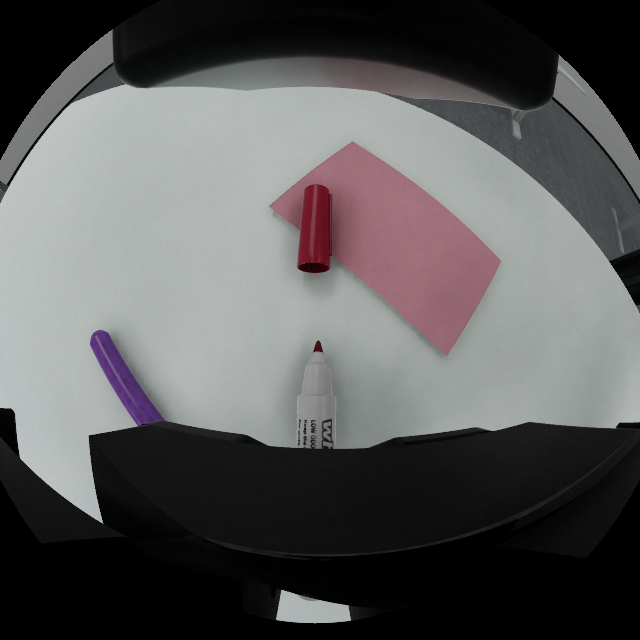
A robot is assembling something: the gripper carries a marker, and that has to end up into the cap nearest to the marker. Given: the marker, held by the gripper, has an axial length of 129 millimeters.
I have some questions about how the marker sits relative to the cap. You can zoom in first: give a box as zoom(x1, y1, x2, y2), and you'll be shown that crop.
zoom(180, 250, 380, 450)
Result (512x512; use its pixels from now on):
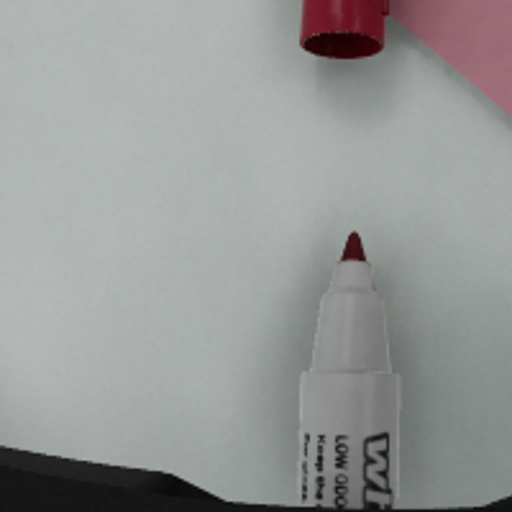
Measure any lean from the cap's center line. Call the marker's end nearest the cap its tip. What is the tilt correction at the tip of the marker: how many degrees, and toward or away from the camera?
13.3° toward the camera
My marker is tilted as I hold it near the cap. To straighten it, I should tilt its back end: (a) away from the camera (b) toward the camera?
a
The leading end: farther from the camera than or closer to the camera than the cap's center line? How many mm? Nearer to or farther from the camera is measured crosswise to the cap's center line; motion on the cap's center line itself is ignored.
2.0 mm farther
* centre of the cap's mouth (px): [342, 46]
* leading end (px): [354, 229]
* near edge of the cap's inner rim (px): [342, 32]
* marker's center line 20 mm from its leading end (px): [351, 344]
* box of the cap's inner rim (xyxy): [304, 32, 379, 58]
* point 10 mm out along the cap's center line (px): [340, 99]
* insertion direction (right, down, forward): [0.03, -0.99, 0.13]
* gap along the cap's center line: 32.8 mm
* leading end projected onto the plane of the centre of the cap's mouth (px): [359, 50]
